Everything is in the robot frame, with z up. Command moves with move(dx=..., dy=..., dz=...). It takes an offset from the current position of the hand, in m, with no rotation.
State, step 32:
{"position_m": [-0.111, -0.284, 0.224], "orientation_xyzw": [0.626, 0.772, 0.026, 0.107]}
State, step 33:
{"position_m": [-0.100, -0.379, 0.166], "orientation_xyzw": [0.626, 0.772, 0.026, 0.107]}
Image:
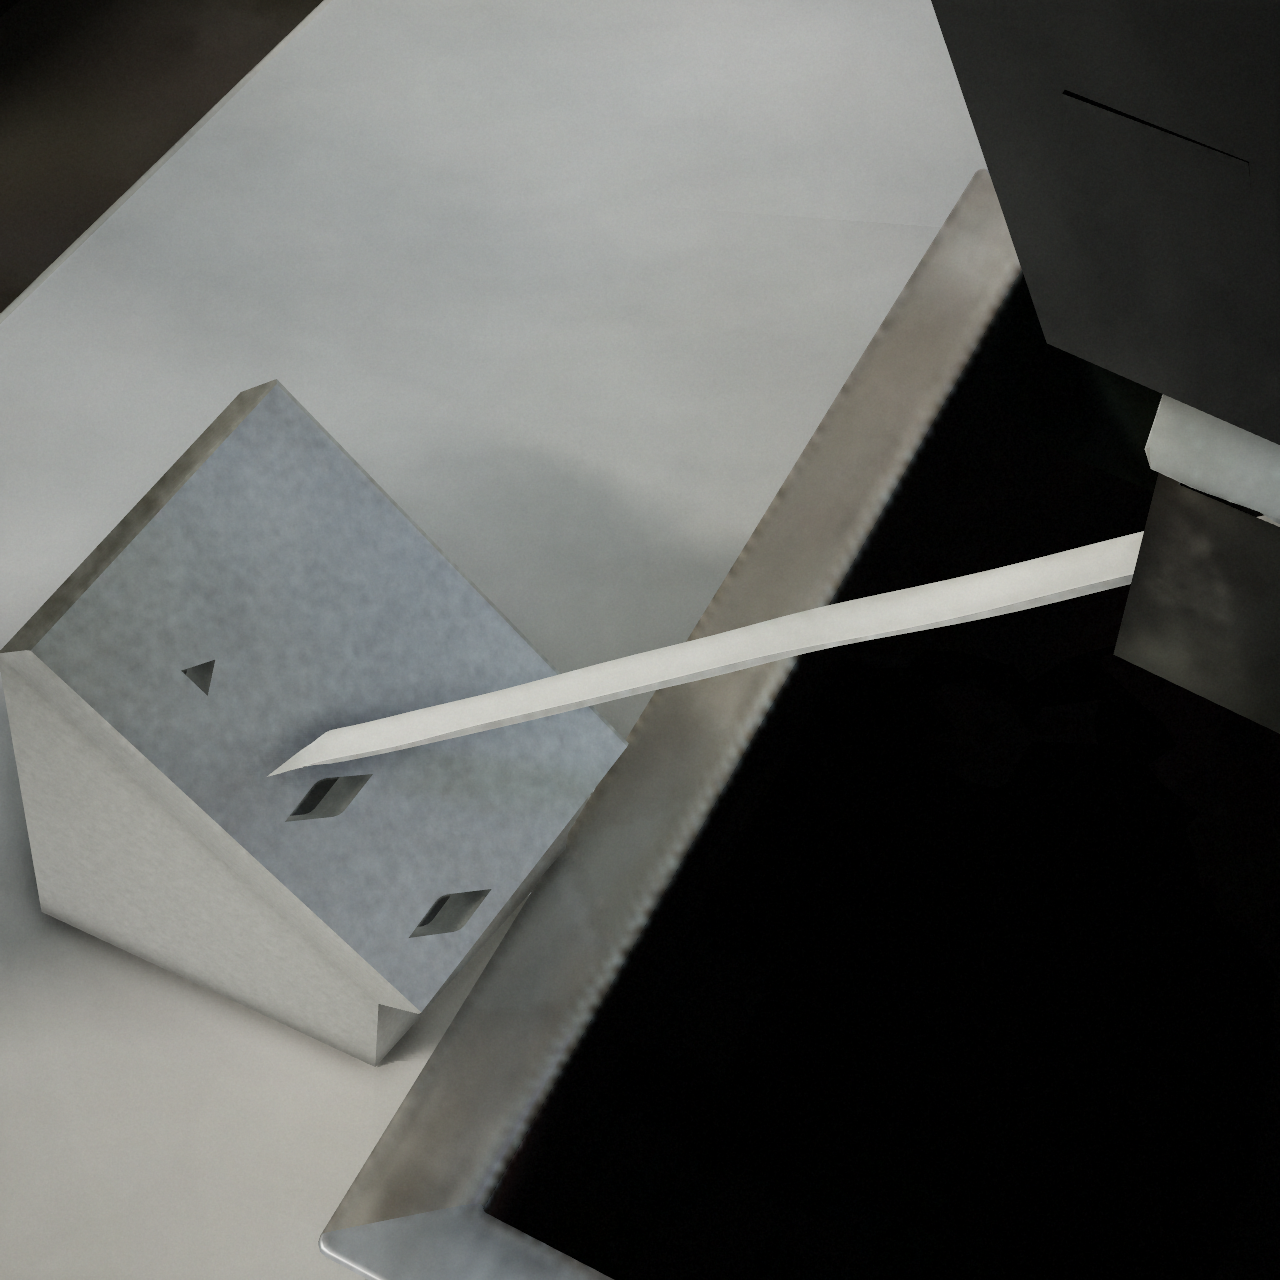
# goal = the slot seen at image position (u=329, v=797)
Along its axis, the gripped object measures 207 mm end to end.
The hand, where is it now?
[-0.100, -0.379, 0.166]
